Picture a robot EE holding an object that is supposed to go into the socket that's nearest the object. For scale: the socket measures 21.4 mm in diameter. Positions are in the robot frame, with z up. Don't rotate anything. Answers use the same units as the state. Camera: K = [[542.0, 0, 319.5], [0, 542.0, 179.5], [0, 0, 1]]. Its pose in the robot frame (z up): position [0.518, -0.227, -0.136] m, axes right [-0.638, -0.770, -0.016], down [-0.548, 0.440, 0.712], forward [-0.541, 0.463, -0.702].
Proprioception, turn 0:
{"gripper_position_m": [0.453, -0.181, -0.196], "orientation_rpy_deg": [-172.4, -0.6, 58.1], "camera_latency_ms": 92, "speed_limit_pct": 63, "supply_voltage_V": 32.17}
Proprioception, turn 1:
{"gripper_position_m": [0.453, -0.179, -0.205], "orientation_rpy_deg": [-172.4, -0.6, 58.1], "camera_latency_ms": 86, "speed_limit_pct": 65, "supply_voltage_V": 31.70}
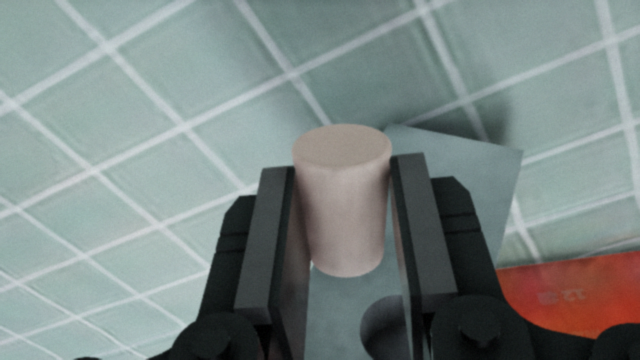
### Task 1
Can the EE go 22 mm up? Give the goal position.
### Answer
[0.453, -0.179, -0.183]
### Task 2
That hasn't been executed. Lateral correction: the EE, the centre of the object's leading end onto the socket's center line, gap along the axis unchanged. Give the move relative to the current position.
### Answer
[-0.007, -0.010, 0.001]
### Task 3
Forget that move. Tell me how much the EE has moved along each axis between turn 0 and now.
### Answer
[0.000, 0.002, -0.009]
